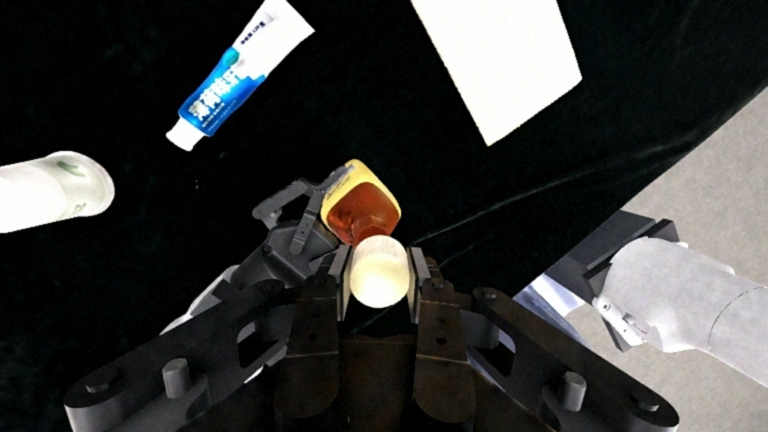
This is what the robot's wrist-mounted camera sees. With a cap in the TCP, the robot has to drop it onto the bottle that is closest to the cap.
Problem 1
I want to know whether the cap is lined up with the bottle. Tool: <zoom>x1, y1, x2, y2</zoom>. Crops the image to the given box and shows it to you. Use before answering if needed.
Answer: <zoom>340, 210, 440, 310</zoom>
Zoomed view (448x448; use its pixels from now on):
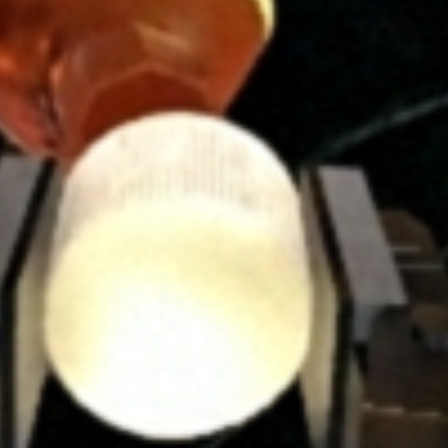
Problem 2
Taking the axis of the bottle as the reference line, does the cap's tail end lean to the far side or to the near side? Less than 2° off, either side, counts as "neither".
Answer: near side
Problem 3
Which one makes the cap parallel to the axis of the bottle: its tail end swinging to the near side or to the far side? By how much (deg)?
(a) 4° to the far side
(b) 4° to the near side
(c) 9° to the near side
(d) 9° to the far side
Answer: a
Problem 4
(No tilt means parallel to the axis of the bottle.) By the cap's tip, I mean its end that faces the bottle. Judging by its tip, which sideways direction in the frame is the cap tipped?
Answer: Right
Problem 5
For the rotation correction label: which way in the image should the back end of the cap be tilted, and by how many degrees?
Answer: Right, 9°
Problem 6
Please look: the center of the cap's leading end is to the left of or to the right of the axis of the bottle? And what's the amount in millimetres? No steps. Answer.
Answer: 0.2 mm right
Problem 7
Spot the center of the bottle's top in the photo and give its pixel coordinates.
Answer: (148, 138)
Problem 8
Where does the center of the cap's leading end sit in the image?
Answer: (182, 225)
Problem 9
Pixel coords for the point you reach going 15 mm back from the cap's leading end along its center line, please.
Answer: (180, 280)
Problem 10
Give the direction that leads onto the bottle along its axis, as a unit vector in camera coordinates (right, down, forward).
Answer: [-0.17, -0.28, 0.95]
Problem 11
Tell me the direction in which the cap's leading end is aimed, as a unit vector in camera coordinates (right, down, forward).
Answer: [0.00, -0.28, 0.96]
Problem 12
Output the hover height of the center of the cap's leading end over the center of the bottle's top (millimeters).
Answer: 31.1
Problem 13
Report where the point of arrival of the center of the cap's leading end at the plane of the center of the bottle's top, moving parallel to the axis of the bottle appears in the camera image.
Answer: (149, 136)
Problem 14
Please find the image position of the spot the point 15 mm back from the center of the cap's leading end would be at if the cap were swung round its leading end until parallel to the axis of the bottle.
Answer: (202, 280)
